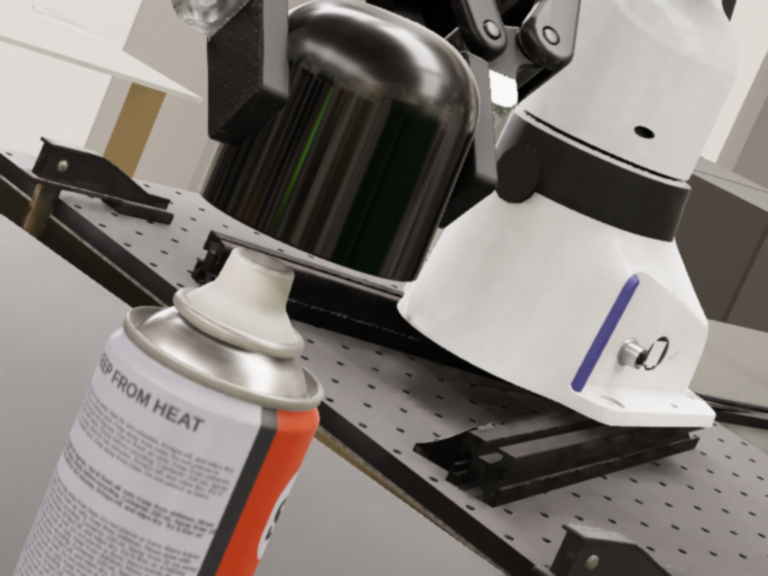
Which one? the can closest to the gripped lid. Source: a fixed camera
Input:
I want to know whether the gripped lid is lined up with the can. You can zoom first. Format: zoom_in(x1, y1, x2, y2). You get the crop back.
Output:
zoom_in(120, 0, 470, 350)
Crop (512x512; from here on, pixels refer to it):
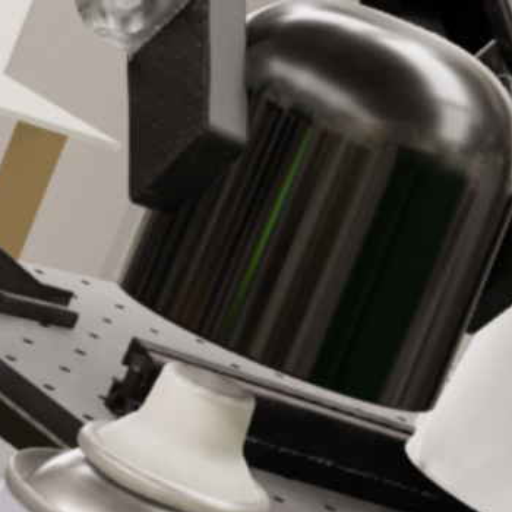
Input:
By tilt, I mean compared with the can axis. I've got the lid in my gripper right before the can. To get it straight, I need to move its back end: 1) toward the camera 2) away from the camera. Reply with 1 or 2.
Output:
1
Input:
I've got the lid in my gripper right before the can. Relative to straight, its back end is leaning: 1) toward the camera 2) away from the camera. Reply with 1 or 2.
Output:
2
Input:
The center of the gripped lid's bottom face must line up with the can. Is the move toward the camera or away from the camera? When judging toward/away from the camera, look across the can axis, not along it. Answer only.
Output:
Away
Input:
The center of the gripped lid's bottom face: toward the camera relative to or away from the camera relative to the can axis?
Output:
Toward
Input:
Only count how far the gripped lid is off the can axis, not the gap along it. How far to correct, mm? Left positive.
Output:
6.8 mm
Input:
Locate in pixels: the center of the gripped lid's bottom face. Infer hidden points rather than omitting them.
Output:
x=275, y=342
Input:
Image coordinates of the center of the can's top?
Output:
x=211, y=380
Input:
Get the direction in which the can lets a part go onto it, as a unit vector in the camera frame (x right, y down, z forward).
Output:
[-0.39, 0.90, 0.19]
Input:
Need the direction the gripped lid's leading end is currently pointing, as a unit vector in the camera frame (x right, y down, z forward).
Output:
[-0.38, 0.91, 0.15]
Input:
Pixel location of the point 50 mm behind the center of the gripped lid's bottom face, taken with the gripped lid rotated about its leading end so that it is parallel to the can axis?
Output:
x=401, y=43
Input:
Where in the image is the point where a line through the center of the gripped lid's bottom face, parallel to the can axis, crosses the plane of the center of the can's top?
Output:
x=248, y=406
